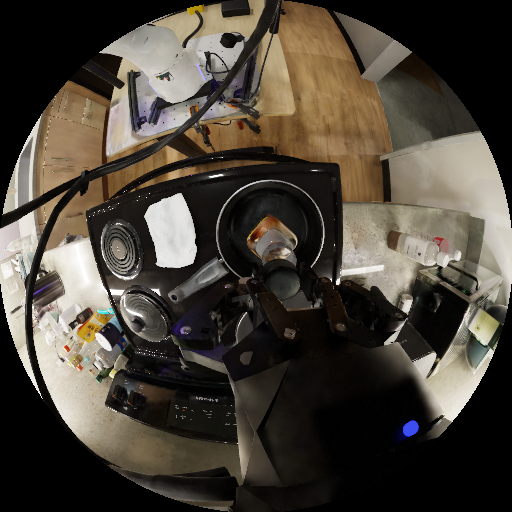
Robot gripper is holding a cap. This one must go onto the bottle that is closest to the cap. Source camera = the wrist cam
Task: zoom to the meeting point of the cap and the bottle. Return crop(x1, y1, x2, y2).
crop(240, 230, 340, 330)
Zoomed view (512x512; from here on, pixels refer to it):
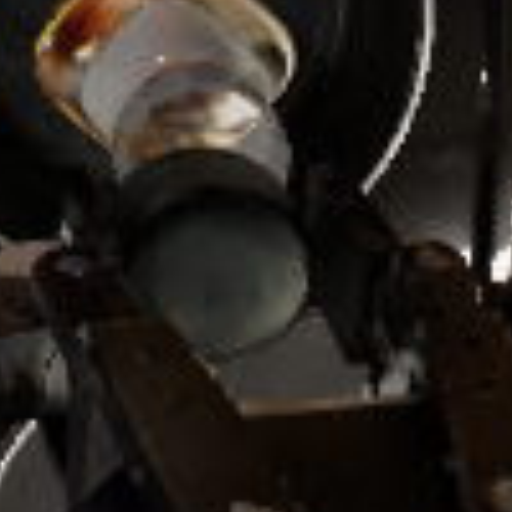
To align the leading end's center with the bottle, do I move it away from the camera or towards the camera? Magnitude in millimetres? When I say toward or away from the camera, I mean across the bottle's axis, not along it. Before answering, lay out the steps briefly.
Leading end at (200, 234), bottle at (205, 166)
Gap along the axis ≈ 4.7 mm
Pushed straight on, it lands at (198, 224)
Its miss has a component of 54.1 px away from the camera
Scale that way ≈ 4.66 px/mm
Offset = 54.1 / 4.66 = 11.6 mm
So: 11.6 mm towards
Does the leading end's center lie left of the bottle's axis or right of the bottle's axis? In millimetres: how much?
4.5 mm left
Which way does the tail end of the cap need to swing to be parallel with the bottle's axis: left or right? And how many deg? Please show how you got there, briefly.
Leading end at (200, 234)
10 mm back along its center line: (207, 259)
If it were straight, that would be at (206, 255)
The difference has a component of 0.0 px right
At about 5.36 px/mm, that's 0.0 / 5.36 = 0.0 mm
Its tail end leans asin(0.0 / 10) = 0° that way
So: 0°
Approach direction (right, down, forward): [0.02, -0.29, 0.96]
